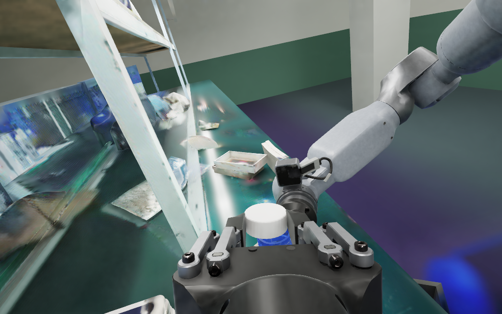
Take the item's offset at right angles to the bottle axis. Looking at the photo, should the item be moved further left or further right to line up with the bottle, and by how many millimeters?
Further right, 6 mm

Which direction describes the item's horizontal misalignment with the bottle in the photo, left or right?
Left

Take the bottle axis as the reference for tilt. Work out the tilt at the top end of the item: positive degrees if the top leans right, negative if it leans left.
+8°

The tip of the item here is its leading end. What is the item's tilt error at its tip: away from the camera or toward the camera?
The tip is off by 9° toward the camera.

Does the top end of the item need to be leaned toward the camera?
Yes

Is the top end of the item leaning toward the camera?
No
